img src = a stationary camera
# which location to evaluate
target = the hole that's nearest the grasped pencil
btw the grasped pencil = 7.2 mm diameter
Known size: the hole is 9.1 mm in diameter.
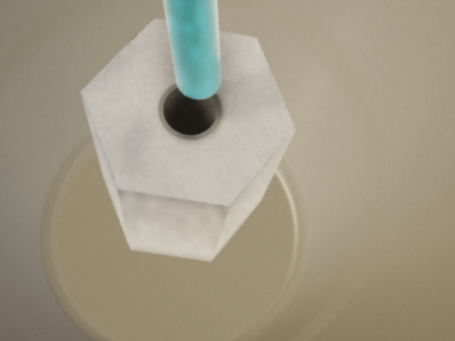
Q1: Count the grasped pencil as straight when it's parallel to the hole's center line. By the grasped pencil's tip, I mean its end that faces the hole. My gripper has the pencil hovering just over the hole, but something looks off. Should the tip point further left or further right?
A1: Further left.
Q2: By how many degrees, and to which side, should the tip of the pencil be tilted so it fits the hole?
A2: 6° to the left
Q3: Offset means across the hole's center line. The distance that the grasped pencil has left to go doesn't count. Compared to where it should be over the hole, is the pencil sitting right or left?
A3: right
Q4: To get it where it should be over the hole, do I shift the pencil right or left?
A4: left
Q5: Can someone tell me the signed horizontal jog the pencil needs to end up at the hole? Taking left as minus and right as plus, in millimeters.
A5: -1 mm
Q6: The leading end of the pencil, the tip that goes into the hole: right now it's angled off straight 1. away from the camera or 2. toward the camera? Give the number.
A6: 2
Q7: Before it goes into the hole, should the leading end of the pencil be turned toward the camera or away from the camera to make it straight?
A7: away
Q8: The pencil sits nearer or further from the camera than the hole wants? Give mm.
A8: Further, 2 mm.
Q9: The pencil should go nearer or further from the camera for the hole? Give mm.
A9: Nearer, 2 mm.
